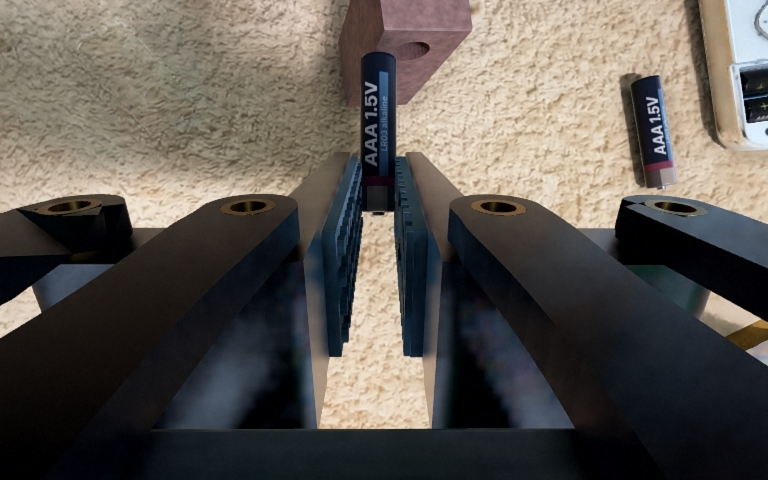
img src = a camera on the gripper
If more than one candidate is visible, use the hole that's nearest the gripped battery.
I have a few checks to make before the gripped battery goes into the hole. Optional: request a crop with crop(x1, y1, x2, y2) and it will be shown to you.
crop(260, 10, 460, 210)
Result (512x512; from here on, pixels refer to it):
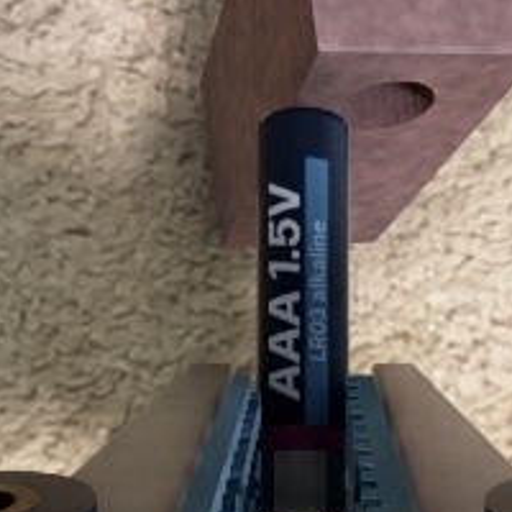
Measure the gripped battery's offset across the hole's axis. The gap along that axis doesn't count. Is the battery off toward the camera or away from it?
toward
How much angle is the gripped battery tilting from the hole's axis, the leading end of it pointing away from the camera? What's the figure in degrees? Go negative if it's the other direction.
0.8
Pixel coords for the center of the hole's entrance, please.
[384, 106]
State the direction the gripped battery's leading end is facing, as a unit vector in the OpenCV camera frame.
[0.00, -1.00, -0.01]
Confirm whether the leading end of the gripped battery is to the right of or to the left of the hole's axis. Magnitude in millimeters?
Left, 9.4 mm
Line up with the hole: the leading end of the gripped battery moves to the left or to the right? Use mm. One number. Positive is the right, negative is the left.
9.4
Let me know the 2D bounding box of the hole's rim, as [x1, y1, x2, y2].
[335, 81, 434, 129]
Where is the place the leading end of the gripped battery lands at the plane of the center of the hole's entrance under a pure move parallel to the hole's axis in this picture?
[299, 98]
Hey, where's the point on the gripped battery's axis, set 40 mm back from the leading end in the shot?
[303, 486]
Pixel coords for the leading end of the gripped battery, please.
[303, 124]
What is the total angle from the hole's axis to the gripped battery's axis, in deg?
7.4 degrees
